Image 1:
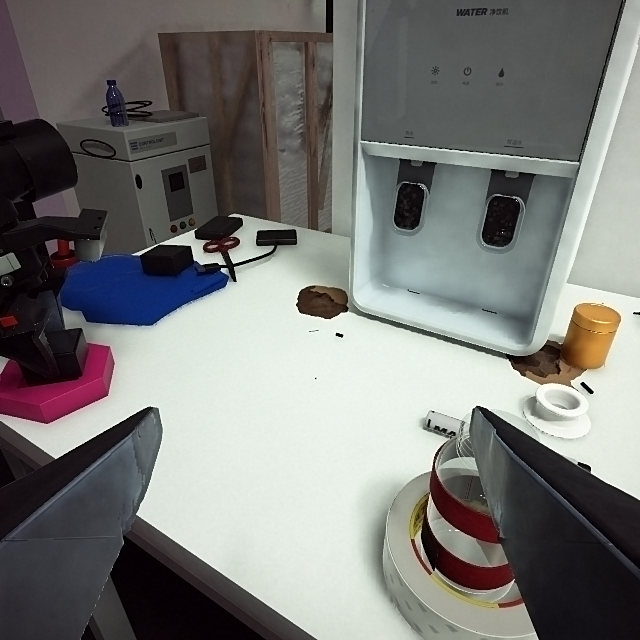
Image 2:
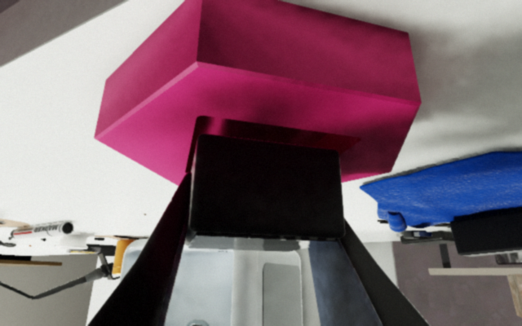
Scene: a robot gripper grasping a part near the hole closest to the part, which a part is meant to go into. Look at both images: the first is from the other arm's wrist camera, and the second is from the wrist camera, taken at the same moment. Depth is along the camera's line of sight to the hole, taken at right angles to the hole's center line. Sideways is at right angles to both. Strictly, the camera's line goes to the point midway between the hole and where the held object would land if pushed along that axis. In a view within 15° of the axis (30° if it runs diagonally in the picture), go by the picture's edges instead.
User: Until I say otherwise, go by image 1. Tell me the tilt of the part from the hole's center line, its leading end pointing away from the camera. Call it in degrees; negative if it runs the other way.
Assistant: 0.4
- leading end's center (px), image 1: (59, 367)
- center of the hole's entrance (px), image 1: (53, 368)
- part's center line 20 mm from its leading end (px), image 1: (54, 351)
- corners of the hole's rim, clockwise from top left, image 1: (31, 357), (87, 350), (78, 379), (16, 389)
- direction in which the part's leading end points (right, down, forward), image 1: [0.00, 0.86, 0.51]
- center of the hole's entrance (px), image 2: (261, 158)
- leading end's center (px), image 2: (254, 164)
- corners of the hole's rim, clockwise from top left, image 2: (197, 114), (364, 138), (298, 183), (184, 173)
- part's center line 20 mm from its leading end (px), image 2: (253, 215)
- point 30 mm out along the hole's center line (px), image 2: (260, 239)
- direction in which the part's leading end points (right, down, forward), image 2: [0.01, -0.94, 0.34]
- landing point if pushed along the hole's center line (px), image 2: (255, 163)
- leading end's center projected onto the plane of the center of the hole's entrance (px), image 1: (60, 367)
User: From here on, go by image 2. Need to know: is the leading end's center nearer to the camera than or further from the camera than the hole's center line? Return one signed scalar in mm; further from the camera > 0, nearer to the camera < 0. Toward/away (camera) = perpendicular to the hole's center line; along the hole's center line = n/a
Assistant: 5.5
